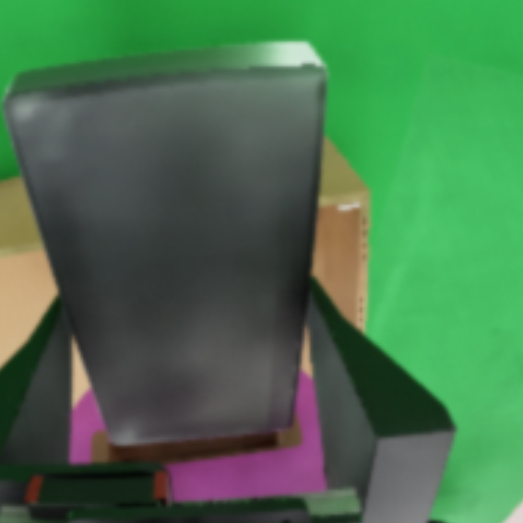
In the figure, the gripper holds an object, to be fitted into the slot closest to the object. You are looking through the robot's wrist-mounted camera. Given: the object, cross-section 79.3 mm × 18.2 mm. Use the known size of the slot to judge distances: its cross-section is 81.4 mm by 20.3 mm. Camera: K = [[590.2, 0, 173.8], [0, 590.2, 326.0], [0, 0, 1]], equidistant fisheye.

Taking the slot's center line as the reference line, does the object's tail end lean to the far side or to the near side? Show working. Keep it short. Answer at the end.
If it were straight, the object would be seen about 38° from end-on
It's seen about 32° from end-on
Its tail end leans 38 - 32 = 6° to the near side, so its leading end points to the far side
Answer: near side

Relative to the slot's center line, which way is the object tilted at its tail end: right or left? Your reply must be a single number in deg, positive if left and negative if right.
-2

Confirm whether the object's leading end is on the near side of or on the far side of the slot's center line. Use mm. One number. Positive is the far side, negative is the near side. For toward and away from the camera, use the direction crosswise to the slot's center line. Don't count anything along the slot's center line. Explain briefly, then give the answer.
Leading end at (200,423), slot at (194,439)
Gap along the axis ≈ 18.5 mm
Pushed straight in, it lands at (205,447)
Its miss has a component of 10.1 px to the near side
Scale that way ≈ 1.73 px/mm
Offset = 10.1 / 1.73 = 5.8 mm
Answer: -5.8

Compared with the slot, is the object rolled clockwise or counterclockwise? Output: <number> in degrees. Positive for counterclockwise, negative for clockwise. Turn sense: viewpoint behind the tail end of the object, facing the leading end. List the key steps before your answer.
Across its leading end, its midline runs from (112,430) to (288,414)
Matched to the slot, that would run from (112,432) to (288,413)
So it's rolled about 1° clockwise
Answer: -1
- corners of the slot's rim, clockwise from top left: (109,432), (277,410), (284,444), (108,467)
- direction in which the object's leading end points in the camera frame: [0.09, 0.65, 0.75]
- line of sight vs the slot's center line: 37°
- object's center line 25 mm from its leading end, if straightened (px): (193,385)
